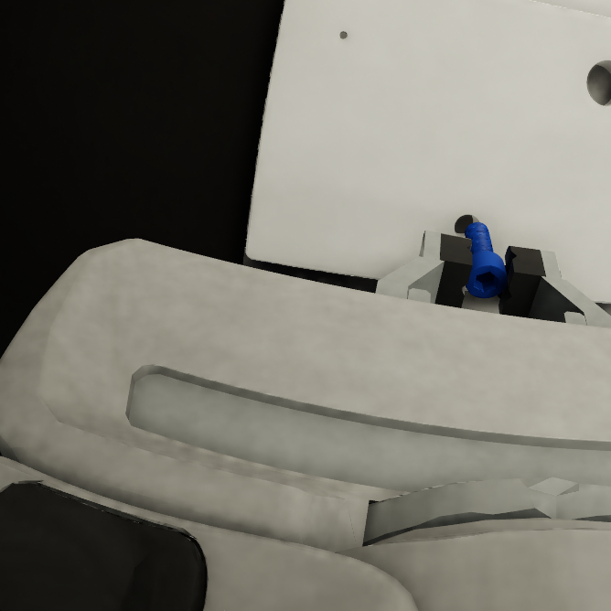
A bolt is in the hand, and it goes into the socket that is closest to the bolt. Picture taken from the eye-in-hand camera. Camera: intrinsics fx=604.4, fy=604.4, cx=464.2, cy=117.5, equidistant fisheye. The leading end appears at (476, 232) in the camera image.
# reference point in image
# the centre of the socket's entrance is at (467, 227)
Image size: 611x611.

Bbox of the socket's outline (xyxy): [454, 215, 480, 240]
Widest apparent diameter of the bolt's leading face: 24 px
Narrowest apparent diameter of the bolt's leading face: 20 px
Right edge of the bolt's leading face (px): (488, 232)
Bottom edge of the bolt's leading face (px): (476, 242)
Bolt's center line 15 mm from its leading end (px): (481, 257)
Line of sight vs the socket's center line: 13 degrees
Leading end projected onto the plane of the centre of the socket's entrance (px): (473, 229)
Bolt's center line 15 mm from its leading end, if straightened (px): (485, 240)

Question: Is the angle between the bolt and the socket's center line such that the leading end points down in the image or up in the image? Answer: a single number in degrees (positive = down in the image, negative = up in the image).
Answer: -23

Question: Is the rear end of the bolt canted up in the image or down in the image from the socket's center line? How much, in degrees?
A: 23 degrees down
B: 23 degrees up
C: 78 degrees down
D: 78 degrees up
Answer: A

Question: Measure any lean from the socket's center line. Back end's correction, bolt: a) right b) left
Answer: a

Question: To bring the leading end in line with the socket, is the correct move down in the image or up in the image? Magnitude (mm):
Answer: 0.6 mm up

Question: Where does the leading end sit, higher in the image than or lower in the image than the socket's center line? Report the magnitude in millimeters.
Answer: 0.6 mm lower
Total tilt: 23 degrees
